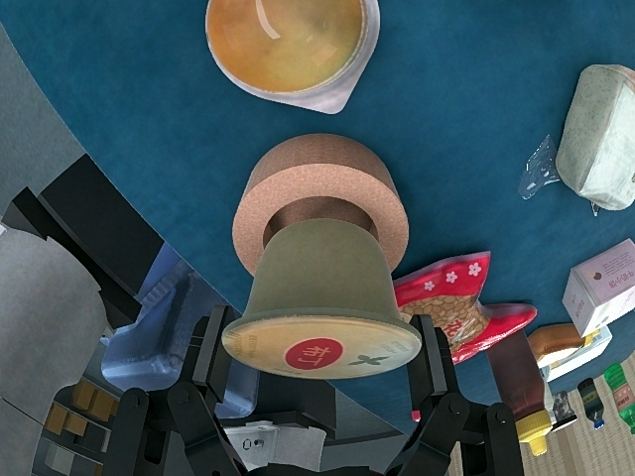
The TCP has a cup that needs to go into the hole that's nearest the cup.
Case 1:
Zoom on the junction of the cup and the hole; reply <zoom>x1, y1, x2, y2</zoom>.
<zoom>180, 30, 520, 370</zoom>
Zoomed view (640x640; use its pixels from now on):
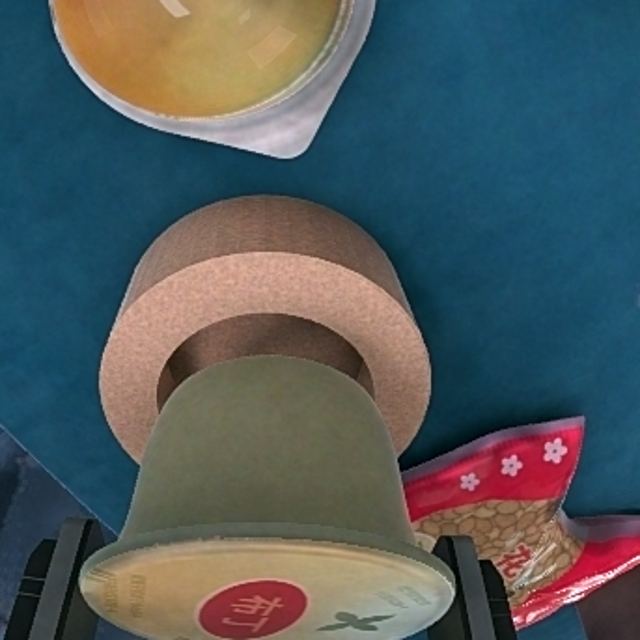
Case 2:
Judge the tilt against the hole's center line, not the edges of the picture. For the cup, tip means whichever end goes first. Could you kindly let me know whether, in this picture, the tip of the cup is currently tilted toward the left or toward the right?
The tip is tilted toward the right.
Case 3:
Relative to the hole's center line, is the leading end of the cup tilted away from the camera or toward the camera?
Toward
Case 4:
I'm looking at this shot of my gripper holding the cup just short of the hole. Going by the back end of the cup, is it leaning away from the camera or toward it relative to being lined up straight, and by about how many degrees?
Away from the camera, 10°
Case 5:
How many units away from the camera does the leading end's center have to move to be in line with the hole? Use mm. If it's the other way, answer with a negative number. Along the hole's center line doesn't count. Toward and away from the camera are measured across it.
10.6
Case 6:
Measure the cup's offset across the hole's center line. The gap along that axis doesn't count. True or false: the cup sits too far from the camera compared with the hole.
False
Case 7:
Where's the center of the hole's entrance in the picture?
(265, 406)
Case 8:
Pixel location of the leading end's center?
(271, 424)
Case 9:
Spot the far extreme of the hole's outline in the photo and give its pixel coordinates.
(266, 478)
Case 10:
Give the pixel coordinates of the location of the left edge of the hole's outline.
(157, 407)
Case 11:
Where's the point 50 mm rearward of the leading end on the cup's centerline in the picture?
(266, 616)
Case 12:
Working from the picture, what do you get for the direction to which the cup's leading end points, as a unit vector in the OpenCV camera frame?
[0.03, -0.77, 0.64]
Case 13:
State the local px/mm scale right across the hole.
3.5
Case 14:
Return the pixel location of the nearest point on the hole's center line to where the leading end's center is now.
(266, 453)
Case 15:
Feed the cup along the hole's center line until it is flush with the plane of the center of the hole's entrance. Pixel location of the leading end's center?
(270, 377)
